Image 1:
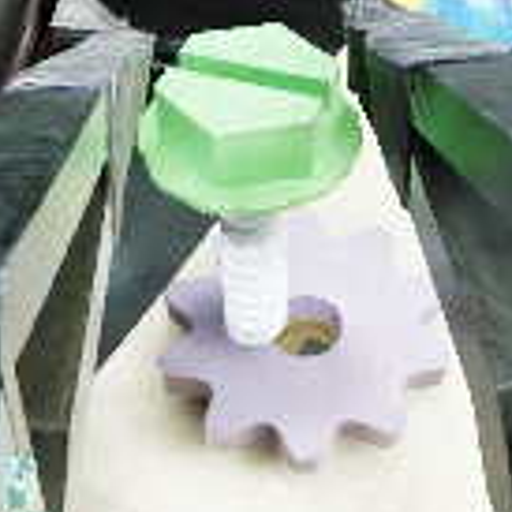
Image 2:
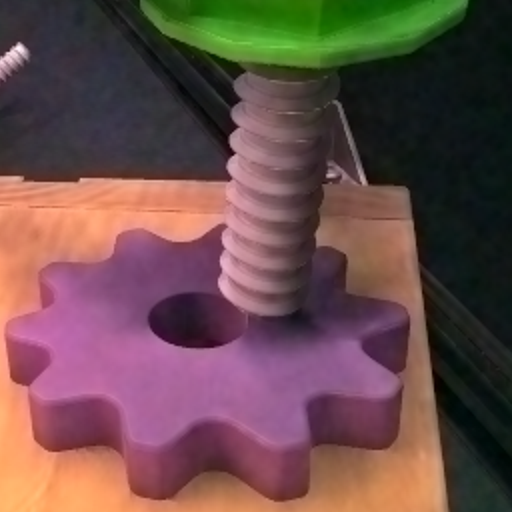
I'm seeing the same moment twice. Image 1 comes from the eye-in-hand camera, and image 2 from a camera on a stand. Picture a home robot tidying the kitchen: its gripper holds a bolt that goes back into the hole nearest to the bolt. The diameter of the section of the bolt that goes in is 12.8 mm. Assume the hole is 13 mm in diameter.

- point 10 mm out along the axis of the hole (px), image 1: (306, 299)
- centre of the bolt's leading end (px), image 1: (255, 323)
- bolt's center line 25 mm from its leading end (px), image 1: (253, 235)

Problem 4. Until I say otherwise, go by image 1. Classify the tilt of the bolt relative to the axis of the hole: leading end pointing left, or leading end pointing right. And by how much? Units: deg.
0°

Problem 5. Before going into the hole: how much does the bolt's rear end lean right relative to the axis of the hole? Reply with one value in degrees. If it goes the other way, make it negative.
0

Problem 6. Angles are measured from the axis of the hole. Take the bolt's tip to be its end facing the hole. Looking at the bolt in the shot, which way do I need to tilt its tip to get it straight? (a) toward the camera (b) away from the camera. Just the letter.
b
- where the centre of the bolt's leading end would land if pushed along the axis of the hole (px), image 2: (258, 303)
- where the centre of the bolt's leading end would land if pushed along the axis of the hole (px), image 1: (255, 326)
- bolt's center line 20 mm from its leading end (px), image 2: (271, 181)
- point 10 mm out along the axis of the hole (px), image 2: (195, 258)
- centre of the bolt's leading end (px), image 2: (258, 295)
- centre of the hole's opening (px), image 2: (197, 318)
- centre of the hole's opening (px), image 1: (305, 325)

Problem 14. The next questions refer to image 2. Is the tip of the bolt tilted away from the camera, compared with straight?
Yes

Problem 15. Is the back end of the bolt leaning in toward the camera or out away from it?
toward
